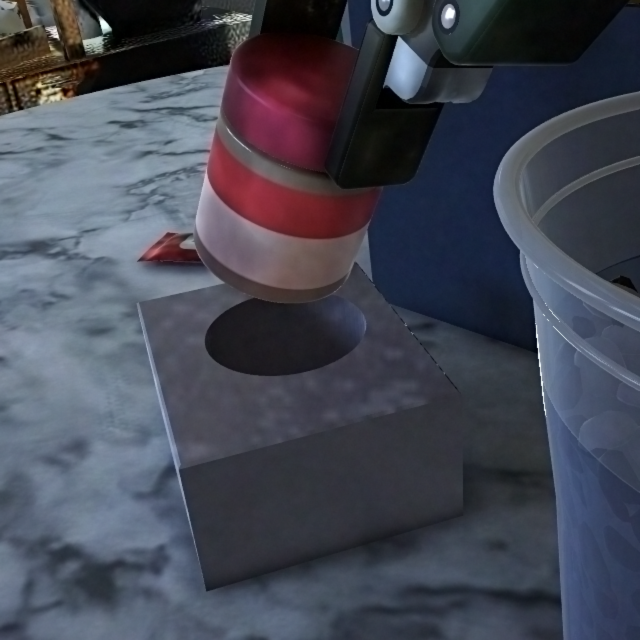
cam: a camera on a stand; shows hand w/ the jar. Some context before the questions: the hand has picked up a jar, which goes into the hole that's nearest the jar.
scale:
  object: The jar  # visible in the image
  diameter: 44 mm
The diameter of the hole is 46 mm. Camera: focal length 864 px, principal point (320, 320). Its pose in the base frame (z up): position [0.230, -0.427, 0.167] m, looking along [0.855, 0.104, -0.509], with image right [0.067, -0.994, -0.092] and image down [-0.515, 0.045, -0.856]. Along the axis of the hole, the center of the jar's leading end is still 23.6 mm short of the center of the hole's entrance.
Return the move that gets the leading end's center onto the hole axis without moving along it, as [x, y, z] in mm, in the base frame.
[-1.8, -1.2, 0.0]

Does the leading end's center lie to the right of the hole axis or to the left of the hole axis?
Left

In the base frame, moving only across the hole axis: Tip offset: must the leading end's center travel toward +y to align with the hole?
No

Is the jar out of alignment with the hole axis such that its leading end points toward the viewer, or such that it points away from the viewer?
Away

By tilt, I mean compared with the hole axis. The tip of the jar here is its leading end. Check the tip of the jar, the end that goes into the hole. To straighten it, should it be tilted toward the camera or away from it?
Toward the camera

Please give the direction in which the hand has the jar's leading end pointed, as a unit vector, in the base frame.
[0.17, 0.36, -0.92]

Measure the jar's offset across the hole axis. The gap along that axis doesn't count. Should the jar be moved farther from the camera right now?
No

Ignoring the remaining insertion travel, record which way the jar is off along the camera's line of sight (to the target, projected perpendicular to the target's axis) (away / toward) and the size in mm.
Away, 2.0 mm

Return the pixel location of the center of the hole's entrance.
(285, 329)

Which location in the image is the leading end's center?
(271, 253)

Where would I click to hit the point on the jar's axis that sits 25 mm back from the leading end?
(293, 177)

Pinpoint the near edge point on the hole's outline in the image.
(291, 374)

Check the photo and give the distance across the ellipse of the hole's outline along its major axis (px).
162

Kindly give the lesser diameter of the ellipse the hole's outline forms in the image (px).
83

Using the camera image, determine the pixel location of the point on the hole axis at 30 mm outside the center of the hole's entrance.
(272, 234)

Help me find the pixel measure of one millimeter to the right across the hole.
3.5

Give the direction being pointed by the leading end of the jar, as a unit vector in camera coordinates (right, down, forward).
[-0.26, 0.71, 0.65]

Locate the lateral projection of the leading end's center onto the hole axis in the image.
(275, 255)

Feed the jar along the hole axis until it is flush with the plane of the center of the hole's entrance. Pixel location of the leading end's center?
(281, 326)

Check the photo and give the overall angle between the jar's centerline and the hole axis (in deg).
23.5
